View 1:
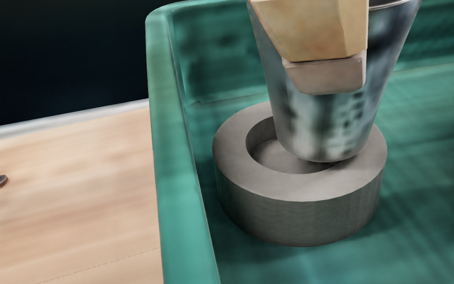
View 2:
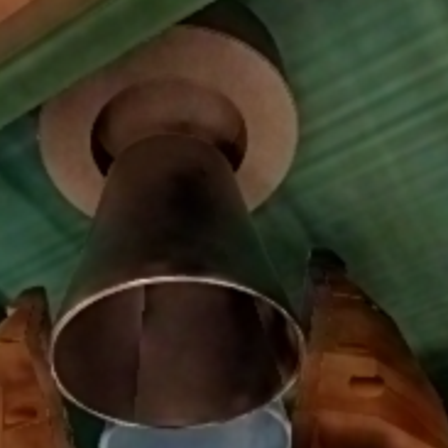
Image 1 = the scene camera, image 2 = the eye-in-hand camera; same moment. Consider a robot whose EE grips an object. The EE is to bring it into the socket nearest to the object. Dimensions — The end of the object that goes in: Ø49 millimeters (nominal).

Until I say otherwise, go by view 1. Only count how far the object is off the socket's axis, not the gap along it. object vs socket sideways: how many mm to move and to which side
12.2 mm, left
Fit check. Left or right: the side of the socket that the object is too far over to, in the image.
Right
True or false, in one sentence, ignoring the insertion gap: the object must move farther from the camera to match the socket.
True, it must move farther from the camera.
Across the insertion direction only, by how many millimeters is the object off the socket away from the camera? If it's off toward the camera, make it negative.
-2.2 mm
